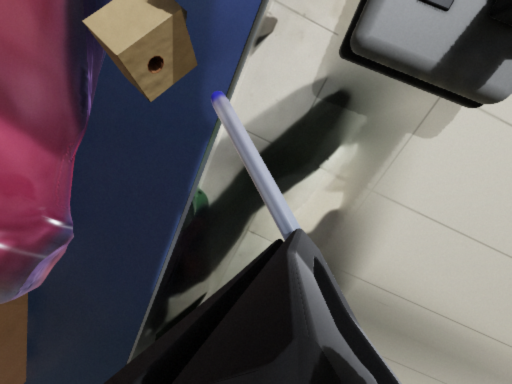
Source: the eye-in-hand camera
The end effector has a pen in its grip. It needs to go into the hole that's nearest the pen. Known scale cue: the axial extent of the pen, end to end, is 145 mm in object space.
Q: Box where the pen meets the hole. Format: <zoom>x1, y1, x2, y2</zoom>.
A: <zoom>120, 0, 280, 160</zoom>
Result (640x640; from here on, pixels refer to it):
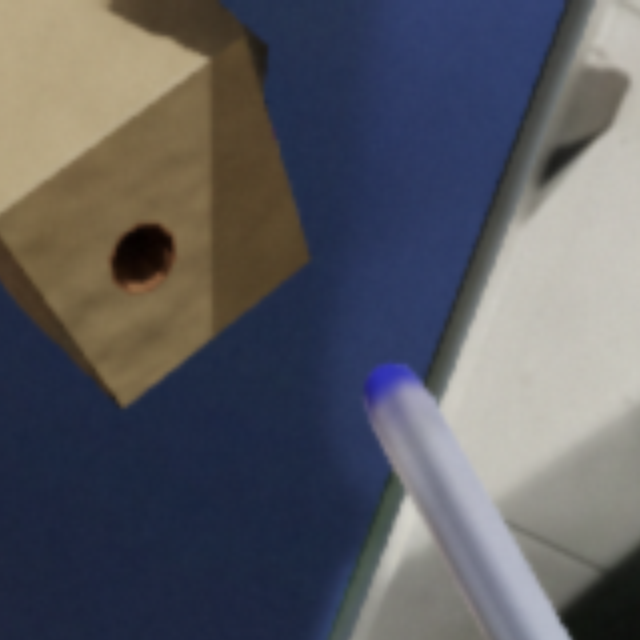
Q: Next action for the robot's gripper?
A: Tilt the pen's rear end 15 deg up in the image and 11 deg away from the camera, pivoting on its leading end. Shift the pen 10.8 mm down in the image and 3.6 mm toward the camera. Then guide it straight in.
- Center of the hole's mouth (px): (143, 259)
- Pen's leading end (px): (384, 379)
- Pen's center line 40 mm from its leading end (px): (519, 624)
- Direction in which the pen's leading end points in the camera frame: [-0.46, -0.85, 0.25]
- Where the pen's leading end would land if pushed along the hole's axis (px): (209, 211)
